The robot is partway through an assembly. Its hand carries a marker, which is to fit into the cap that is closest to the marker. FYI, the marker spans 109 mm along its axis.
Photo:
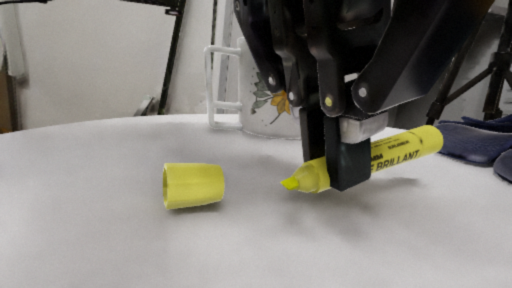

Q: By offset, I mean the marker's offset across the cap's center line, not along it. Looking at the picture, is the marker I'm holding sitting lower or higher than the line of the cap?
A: lower
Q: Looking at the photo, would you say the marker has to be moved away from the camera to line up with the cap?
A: Yes
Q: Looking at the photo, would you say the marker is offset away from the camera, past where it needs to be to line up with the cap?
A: No
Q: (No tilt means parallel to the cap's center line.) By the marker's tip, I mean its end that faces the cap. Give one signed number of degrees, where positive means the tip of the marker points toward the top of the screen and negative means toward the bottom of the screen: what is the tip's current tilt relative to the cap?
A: -12
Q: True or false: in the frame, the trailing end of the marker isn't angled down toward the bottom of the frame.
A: True
